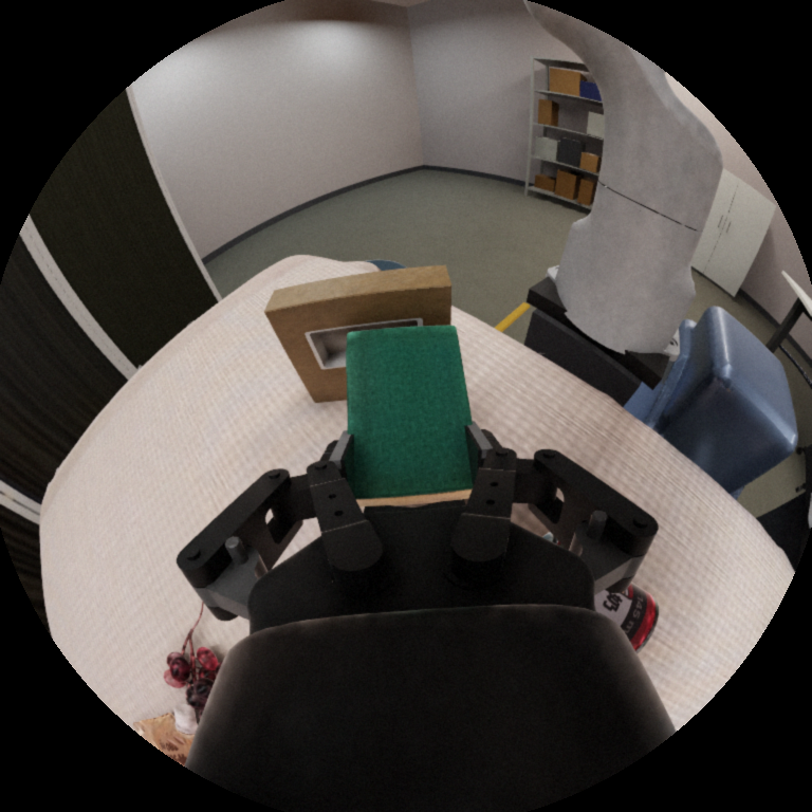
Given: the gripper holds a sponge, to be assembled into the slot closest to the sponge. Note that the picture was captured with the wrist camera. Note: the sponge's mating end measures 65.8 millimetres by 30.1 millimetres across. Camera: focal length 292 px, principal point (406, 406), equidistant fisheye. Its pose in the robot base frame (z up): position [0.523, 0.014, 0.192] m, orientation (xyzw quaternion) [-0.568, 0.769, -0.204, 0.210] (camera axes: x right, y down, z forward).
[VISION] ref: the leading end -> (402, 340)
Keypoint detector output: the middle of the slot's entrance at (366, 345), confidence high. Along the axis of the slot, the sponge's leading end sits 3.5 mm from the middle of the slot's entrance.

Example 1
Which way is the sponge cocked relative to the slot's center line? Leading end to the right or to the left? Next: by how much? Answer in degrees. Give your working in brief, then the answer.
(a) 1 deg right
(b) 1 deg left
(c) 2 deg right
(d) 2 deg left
Leading end at (402, 340)
50 mm back along its center line: (407, 413)
If it were straight, that would be at (405, 405)
The difference has a component of 3.5 px to the right
At about 1.83 px/mm, that's 3.5 / 1.83 = 1.9 mm
Its rear end leans asin(1.9 / 50) = 2° that way, so its leading end points to the left
So: d

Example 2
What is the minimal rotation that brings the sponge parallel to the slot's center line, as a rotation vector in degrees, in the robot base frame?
[2, 9, -1]

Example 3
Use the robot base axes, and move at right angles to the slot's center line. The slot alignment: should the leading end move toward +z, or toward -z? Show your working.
Move to the right ≈ -22.9 mm, along [-0.22, -0.96, -0.16]
Move further from the camera ≈ 7.6 mm, along [0.04, 0.15, -0.99]
z: -22.9 × -0.16 + 7.6 × -0.99 = -3.9 mm
So: -z

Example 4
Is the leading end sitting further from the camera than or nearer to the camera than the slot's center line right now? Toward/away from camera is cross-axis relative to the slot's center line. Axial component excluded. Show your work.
Leading end at (402, 340), slot at (366, 345)
Gap along the axis ≈ 3.5 mm
Pushed straight in, it lands at (401, 337)
Its miss has a component of 8.4 px nearer to the camera
Scale that way ≈ 1.11 px/mm
Offset = 8.4 / 1.11 = 7.6 mm
So: nearer

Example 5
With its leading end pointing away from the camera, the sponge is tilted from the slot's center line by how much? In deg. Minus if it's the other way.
-9

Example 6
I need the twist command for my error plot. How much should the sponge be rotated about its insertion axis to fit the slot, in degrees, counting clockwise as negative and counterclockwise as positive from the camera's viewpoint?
3°

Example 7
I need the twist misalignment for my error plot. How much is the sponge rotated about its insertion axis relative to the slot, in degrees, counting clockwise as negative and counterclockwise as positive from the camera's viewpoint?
-3°

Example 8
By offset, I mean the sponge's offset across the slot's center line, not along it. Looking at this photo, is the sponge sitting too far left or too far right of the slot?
It's sitting too far right.

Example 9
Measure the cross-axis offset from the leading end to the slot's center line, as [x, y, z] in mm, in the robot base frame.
[5.4, 23.2, -3.9]

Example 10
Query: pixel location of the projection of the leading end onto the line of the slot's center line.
(366, 349)
